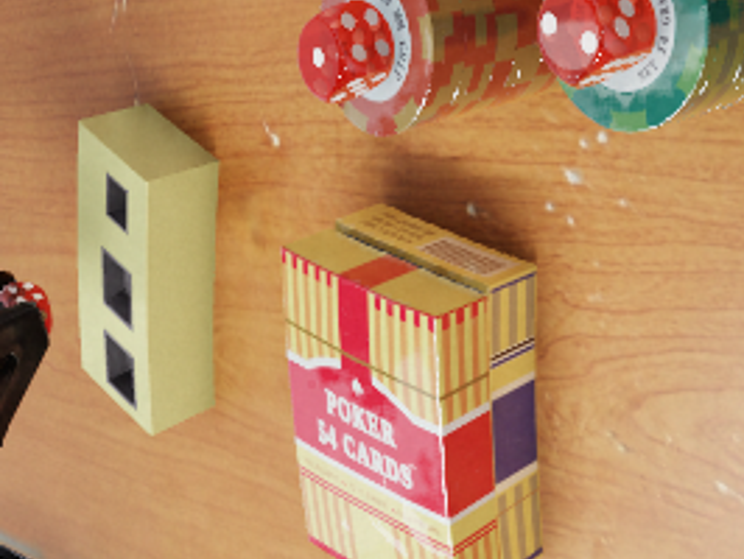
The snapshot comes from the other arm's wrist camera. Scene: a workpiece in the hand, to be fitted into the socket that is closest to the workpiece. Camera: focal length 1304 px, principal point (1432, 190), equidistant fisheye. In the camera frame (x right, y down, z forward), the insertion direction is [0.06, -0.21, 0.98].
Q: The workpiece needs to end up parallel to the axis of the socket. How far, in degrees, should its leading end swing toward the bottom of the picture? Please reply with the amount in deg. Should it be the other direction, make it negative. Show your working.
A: Leading end at (42, 311)
10 mm back along its center line: (18, 317)
If it were straight, that would be at (18, 320)
The difference has a component of 3.4 px toward the top of the picture
At about 3.3 px/mm, that's 3.4 / 3.3 = 1.0 mm
Its tail end leans asin(1.0 / 10) = 6° that way, so its leading end points toward the bottom of the picture
Answer: -6
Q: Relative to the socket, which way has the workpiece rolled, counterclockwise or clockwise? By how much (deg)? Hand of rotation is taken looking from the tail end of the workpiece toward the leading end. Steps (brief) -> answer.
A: Across its leading end, its midline runs from (41, 333) to (43, 289)
Matched to the socket, that would run from (41, 334) to (43, 288)
So it's rolled about 2° clockwise
Answer: 2° clockwise
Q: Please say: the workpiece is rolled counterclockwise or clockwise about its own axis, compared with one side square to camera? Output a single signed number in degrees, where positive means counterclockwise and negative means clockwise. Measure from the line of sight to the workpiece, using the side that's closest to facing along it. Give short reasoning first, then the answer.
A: Across its leading end, its midline runs from (41, 333) to (43, 289)
Square to the camera, that would run from (47, 336) to (37, 286)
So it's rolled about 34° clockwise
Answer: -34
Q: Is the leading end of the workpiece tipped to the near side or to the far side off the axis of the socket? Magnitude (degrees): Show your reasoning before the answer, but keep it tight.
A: If it were straight, the workpiece would be seen about 66° from end-on
It's seen about 63° from end-on
Its tail end leans 66 - 63 = 3° to the near side, so its leading end points to the far side
Answer: 3° to the far side
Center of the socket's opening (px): (117, 289)
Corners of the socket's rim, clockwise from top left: (103, 251), (130, 276), (131, 327), (104, 301)
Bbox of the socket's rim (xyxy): [103, 251, 131, 327]
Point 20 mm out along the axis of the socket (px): (72, 306)
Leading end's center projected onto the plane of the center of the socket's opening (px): (116, 283)
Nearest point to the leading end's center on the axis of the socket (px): (42, 317)
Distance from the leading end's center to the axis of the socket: 1.9 mm
